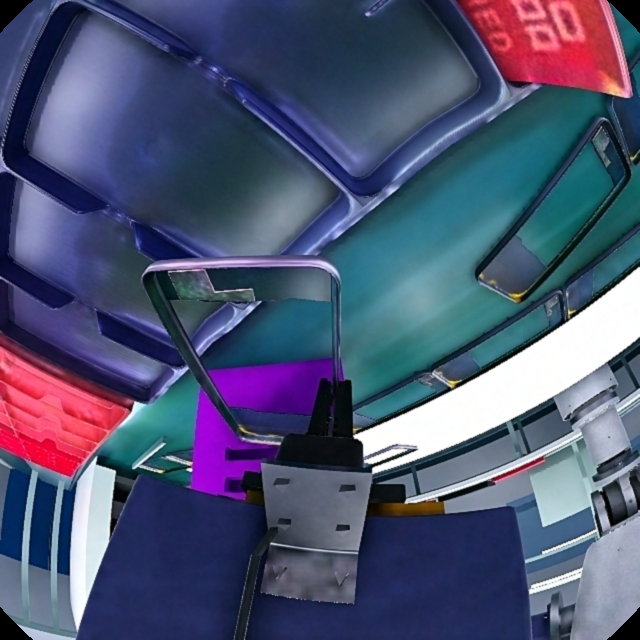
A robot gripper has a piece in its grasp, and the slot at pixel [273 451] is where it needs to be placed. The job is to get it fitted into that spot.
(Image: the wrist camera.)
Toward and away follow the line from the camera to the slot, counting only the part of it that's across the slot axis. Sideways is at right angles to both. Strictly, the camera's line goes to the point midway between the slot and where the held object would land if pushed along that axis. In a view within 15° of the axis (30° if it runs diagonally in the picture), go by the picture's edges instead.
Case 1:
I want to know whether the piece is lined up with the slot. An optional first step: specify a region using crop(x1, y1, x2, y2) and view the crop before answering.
crop(150, 270, 470, 590)
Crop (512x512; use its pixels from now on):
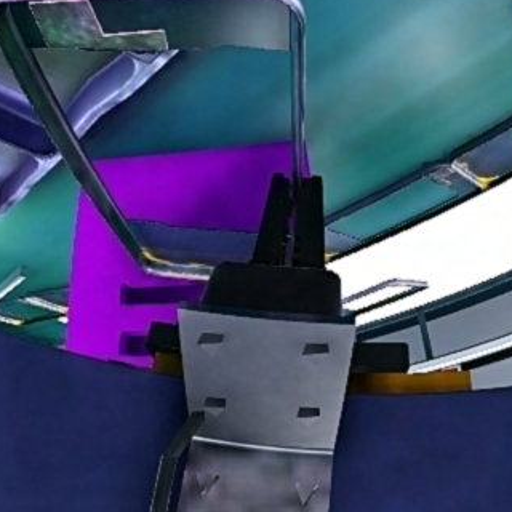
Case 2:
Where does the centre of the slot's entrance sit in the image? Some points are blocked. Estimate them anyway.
(198, 289)
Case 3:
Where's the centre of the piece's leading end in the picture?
(220, 275)
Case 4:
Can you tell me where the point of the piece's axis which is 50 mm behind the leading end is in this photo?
(203, 232)
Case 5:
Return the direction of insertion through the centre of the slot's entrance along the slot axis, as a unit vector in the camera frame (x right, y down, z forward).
[0.06, 0.65, 0.75]
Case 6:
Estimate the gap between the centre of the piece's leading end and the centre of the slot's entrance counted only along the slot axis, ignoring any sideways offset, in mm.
5.1 mm
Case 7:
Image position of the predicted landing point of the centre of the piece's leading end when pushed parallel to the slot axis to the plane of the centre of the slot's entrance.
(221, 278)
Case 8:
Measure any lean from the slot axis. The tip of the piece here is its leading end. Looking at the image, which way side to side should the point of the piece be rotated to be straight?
Right
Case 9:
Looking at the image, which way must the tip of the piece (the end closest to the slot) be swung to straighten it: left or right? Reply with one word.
right
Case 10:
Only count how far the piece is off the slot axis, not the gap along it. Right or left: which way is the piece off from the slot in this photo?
It's off to the right.
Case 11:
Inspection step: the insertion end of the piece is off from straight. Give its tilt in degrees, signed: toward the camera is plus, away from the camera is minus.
2°
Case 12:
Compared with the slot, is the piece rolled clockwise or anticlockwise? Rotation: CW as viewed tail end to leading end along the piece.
Clockwise
